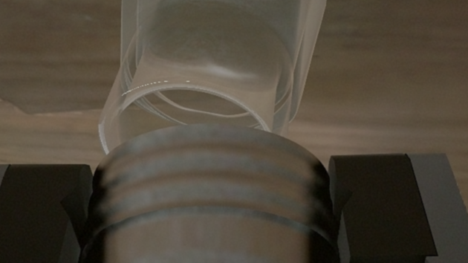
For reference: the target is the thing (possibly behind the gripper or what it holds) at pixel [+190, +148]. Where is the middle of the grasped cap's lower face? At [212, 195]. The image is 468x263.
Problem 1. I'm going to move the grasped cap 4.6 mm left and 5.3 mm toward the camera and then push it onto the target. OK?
Not yet. That move goes the wrong way. Tilt the grasped cap's rear end 8° left and 7° toward the camera, pivoting on its leading end. Shift the grasped cap 4.6 mm left and 5.3 mm away from the camera. Then slide it straight on.
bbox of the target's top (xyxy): [98, 74, 285, 209]
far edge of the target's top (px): [179, 206]
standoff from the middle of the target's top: 12.6 mm
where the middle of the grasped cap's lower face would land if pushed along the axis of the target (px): [224, 131]
